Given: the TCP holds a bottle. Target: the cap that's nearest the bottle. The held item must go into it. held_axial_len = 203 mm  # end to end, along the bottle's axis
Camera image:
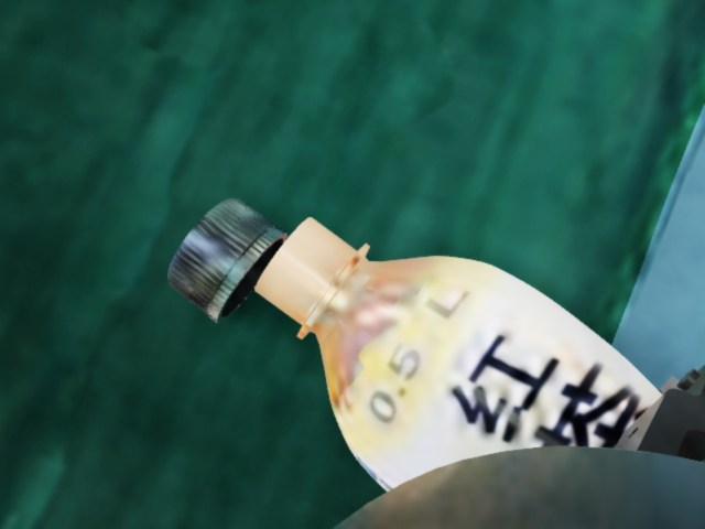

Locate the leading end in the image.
(283, 253)
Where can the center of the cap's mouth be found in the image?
(252, 277)
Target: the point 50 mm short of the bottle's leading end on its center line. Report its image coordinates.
(435, 364)
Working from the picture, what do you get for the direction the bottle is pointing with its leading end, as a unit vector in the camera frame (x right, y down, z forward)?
[-0.81, -0.59, 0.02]
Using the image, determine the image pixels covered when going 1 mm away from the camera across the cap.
0.6
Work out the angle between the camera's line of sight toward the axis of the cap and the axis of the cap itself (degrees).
81 degrees
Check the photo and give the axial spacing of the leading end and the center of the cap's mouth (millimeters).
3 mm
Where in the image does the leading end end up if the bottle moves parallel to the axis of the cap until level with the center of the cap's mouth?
(274, 247)
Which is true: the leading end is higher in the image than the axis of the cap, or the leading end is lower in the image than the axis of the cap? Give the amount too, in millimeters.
Higher, 10 mm
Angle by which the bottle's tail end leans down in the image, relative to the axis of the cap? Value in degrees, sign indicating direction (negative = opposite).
0
